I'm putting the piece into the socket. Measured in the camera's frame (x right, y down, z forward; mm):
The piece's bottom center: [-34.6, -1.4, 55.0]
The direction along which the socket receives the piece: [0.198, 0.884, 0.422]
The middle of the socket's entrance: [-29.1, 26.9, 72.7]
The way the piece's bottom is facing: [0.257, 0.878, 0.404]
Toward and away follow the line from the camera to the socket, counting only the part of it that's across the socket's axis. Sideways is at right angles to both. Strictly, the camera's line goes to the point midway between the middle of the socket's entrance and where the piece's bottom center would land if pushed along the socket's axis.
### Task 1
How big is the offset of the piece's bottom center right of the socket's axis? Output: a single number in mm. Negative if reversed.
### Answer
-1.4
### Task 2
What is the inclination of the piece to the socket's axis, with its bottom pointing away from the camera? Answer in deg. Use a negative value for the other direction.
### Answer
-3
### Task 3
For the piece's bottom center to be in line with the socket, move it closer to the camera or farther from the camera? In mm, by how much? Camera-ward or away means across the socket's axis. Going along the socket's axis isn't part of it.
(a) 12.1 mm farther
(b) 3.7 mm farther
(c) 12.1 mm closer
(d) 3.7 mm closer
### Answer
b
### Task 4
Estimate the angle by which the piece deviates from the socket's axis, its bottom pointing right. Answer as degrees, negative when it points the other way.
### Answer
+2
